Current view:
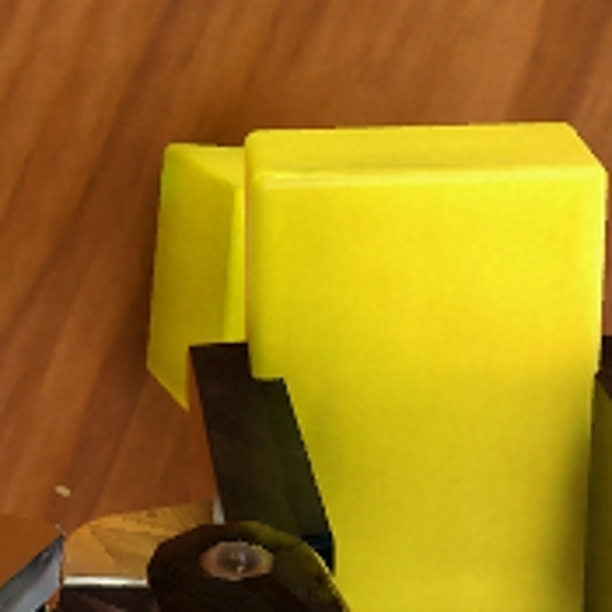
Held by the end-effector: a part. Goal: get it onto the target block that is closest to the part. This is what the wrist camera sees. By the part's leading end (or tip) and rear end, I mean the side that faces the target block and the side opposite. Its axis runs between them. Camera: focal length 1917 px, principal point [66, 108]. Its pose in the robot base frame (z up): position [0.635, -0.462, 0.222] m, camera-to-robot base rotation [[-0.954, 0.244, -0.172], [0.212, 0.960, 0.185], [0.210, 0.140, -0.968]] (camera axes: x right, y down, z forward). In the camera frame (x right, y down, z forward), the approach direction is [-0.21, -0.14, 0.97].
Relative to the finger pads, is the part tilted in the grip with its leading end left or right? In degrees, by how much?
0 degrees

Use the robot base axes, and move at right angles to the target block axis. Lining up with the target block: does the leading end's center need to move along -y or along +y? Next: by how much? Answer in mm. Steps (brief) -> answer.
Move right ≈ 8.2 mm, along [-0.98, 0.22, 0.00]
Move down in the image ≈ -1.8 mm, along [0.22, 0.98, 0.00]
y: 8.2 × 0.22 + -1.8 × 0.98 = 0.0 mm
Final answer: 0.0 mm

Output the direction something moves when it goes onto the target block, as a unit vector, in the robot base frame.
[0.00, 0.00, -1.00]

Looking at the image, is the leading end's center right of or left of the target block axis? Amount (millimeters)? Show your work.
Leading end at [402, 443], target block at [349, 322]
Gap along the axis ≈ 35.7 mm
Pushed straight on, it lands at [277, 342]
Its miss has a component of 71.0 px left
Scale that way ≈ 8.69 px/mm
Offset = 71.0 / 8.69 = 8.2 mm
Final answer: left, 8.2 mm

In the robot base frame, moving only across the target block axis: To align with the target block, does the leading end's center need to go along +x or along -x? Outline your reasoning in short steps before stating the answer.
Move right ≈ 8.2 mm, along [-0.98, 0.22, 0.00]
Move down in the image ≈ -1.8 mm, along [0.22, 0.98, 0.00]
x: 8.2 × -0.98 + -1.8 × 0.22 = -8.4 mm
Final answer: -x

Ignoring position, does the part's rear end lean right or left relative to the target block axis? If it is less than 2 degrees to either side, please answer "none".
left

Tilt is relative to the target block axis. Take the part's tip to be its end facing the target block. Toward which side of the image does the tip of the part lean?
Right

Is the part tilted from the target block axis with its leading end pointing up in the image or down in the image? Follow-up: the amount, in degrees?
up, 6 degrees

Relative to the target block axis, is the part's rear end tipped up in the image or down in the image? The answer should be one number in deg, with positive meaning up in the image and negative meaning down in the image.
-6

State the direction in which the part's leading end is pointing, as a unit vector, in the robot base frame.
[-0.22, -0.05, -0.97]

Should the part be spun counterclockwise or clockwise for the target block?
Clockwise

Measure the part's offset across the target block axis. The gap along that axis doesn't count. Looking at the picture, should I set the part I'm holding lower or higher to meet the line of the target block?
higher

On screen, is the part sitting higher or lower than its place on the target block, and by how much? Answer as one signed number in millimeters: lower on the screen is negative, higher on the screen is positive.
-1.8 mm

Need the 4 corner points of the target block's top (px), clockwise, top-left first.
[237, 183], [486, 198], [455, 455], [209, 449]

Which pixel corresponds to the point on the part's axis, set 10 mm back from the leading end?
[422, 491]

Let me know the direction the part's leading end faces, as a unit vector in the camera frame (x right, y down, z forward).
[-0.01, -0.24, 0.97]

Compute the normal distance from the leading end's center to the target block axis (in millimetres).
8.4 mm
